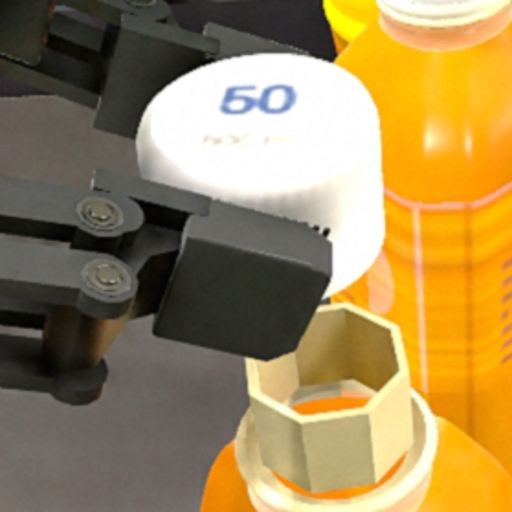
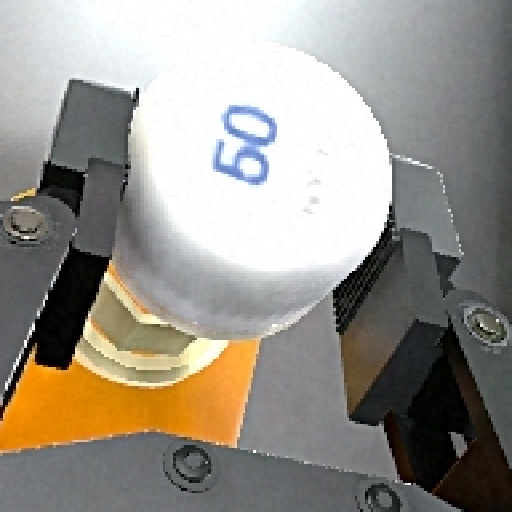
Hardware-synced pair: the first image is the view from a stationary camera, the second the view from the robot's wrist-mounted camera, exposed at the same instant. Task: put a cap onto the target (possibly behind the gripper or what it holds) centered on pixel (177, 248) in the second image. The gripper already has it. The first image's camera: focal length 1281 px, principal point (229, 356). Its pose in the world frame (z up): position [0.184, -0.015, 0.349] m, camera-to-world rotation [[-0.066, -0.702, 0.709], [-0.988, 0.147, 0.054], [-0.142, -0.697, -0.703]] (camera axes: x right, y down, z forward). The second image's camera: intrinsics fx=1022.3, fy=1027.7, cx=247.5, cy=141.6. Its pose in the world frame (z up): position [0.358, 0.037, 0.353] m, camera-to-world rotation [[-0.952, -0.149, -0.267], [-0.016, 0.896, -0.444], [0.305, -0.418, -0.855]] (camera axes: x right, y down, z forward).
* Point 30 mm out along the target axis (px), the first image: (305, 210)
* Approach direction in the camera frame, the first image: [0.14, 0.70, 0.70]
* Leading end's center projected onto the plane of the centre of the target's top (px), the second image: (173, 281)

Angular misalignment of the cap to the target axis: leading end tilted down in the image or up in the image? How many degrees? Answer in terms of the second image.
1.4 degrees down
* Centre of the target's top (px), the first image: (325, 360)
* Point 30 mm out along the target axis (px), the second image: (233, 172)
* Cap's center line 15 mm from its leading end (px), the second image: (255, 173)
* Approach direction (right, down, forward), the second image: [-0.30, 0.42, 0.86]
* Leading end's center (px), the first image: (269, 235)
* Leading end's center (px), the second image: (221, 221)
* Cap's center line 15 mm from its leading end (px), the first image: (259, 148)
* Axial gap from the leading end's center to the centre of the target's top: 0.026 m
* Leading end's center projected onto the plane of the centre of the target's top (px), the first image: (290, 363)

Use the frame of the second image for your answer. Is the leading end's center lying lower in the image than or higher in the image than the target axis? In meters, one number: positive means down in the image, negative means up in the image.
0.005

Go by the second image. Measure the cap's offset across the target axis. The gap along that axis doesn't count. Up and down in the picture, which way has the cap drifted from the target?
Down
